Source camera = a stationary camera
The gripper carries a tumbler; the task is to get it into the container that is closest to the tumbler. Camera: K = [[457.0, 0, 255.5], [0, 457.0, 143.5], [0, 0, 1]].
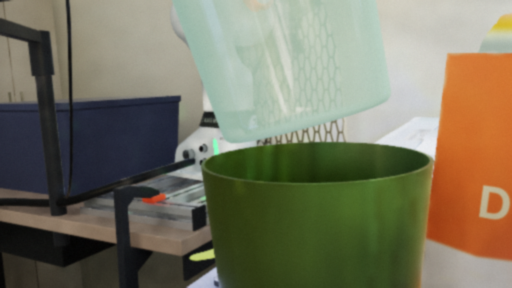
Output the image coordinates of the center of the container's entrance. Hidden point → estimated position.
[313, 158]
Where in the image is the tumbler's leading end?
[307, 122]
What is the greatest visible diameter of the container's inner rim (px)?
224 px
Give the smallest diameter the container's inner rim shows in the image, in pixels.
41 px
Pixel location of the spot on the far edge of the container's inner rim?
[312, 142]
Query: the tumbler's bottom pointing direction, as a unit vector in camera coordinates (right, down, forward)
[0.27, 0.96, 0.08]
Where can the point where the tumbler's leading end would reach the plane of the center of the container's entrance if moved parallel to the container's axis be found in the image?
[308, 165]
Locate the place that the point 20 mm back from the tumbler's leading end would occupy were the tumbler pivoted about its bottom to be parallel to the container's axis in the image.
[305, 57]
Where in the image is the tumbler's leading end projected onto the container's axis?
[312, 118]
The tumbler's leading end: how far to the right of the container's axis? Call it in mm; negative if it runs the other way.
-2
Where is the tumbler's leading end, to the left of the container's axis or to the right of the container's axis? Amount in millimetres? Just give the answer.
Left, 2 mm
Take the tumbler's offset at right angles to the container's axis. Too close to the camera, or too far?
Too close.
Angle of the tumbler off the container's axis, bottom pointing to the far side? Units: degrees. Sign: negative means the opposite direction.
-2
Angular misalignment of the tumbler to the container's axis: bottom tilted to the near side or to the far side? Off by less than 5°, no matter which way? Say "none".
none
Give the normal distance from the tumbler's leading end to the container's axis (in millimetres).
13 mm
